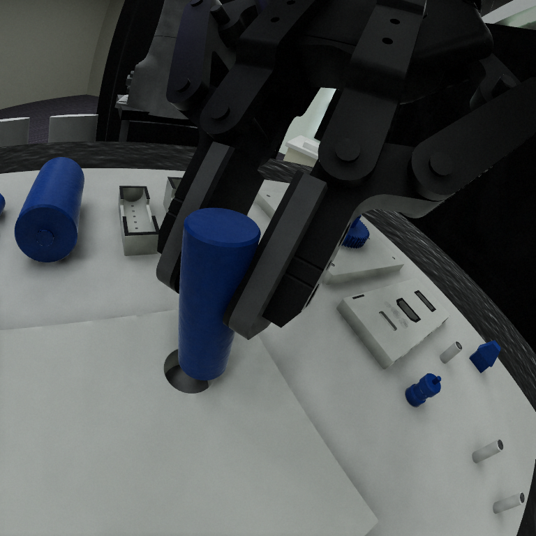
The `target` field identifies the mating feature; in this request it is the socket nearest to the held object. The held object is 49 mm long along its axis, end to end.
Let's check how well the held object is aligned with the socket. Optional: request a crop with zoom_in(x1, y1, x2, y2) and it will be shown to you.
zoom_in(110, 180, 360, 430)
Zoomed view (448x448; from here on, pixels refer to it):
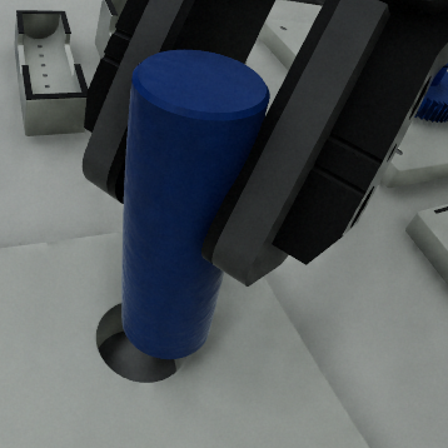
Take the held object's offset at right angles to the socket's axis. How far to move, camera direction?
2.8 mm toward the camera.
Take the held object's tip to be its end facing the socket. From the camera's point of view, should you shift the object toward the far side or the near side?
The near side
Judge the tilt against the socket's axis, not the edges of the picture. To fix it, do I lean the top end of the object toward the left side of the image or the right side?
Right side
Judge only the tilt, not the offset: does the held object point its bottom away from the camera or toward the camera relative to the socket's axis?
Toward
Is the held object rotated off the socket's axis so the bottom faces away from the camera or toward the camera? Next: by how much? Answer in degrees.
Toward, 2°
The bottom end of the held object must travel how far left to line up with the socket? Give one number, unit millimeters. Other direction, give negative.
+3.2
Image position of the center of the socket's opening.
(142, 339)
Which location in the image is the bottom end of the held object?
(166, 322)
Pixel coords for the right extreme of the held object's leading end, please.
(209, 333)
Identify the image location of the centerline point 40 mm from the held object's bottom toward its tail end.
(191, 139)
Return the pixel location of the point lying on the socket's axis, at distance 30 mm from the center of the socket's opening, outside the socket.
(170, 238)
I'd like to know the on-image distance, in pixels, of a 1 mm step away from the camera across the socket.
4.7
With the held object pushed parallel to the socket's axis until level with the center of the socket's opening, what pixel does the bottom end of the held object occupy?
(162, 332)
